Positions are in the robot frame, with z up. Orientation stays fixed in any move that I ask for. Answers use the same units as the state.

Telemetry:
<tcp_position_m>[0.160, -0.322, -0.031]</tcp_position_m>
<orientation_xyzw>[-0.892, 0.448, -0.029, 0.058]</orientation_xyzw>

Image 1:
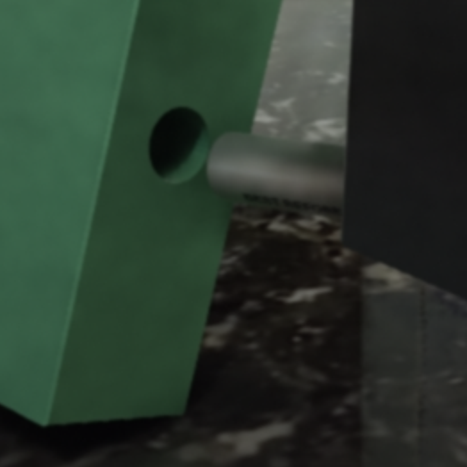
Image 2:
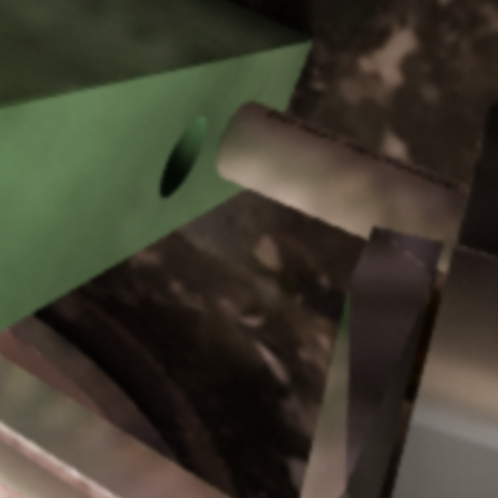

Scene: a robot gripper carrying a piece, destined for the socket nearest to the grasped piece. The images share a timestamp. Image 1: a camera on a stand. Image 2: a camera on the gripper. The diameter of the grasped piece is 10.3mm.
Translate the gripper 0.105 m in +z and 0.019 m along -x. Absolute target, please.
[0.141, -0.322, 0.074]
